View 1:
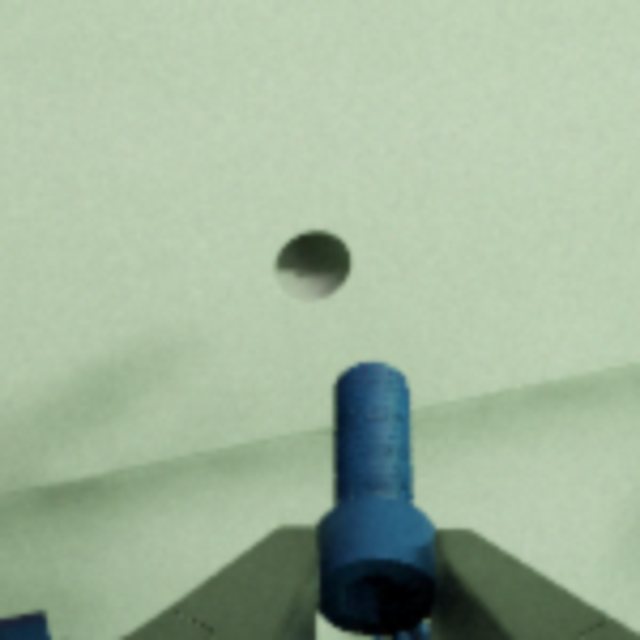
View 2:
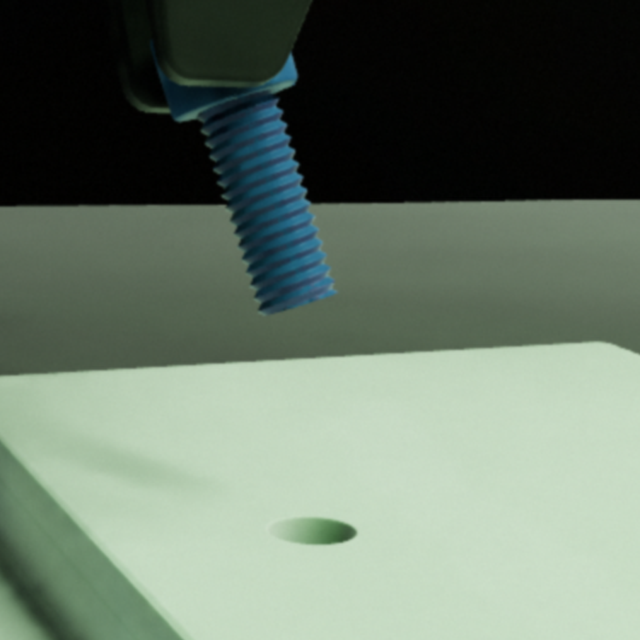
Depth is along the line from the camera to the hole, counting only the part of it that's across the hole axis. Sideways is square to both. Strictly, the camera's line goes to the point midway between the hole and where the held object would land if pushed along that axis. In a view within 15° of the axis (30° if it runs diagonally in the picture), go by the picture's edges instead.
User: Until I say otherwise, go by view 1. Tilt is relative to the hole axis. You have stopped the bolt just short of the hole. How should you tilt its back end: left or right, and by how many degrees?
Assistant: Right, 19°
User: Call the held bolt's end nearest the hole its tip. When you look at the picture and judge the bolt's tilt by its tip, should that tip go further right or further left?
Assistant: The tip should go further left.
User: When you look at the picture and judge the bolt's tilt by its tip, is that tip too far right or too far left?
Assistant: The tip is too far right.
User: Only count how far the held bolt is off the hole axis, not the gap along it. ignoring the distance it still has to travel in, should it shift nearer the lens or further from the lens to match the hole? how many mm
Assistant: nearer the lens, 2.7 mm
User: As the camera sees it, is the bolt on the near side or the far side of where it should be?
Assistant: the far side
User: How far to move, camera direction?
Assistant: 2.7 mm toward the camera.
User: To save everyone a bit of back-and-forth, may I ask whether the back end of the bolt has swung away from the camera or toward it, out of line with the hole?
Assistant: Away
